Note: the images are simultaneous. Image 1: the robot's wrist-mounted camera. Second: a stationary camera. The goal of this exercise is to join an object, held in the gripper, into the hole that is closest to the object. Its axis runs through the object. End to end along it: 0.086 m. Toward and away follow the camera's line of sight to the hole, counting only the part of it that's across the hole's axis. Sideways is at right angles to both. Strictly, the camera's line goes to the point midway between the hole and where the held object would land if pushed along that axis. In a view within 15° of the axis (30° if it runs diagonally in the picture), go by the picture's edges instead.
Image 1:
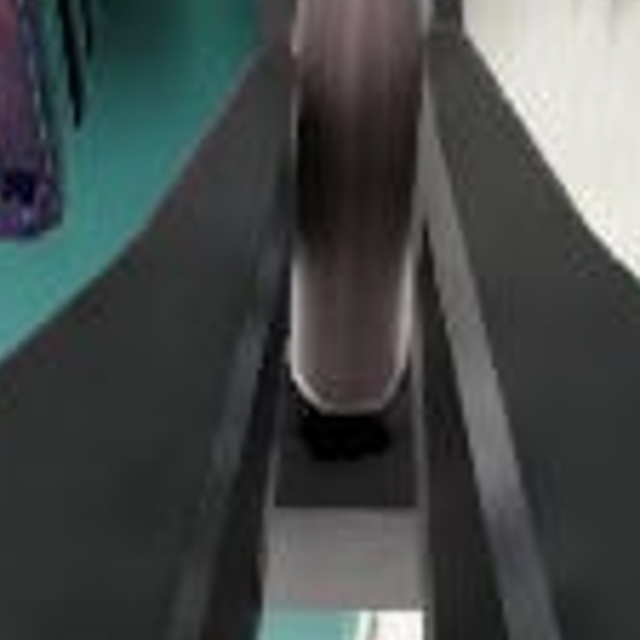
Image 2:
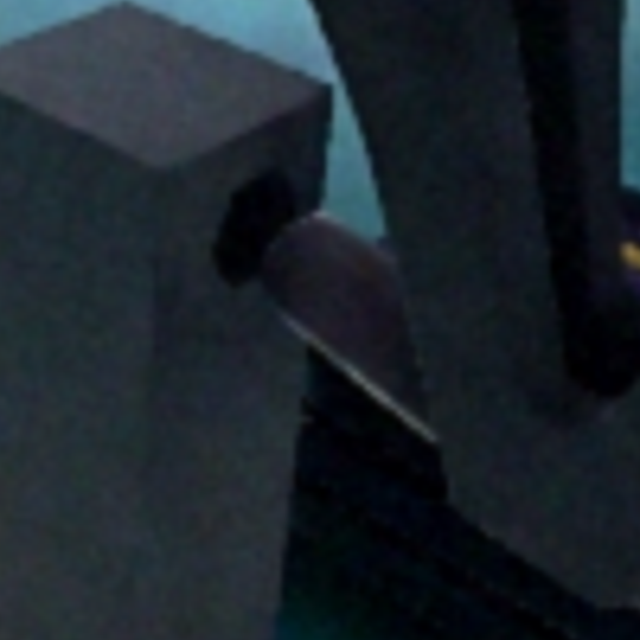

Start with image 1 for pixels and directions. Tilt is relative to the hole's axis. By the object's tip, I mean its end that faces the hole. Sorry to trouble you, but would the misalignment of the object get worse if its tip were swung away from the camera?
No
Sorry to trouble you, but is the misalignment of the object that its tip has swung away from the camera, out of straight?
No
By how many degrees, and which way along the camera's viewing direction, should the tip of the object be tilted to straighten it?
13.2° away from the camera
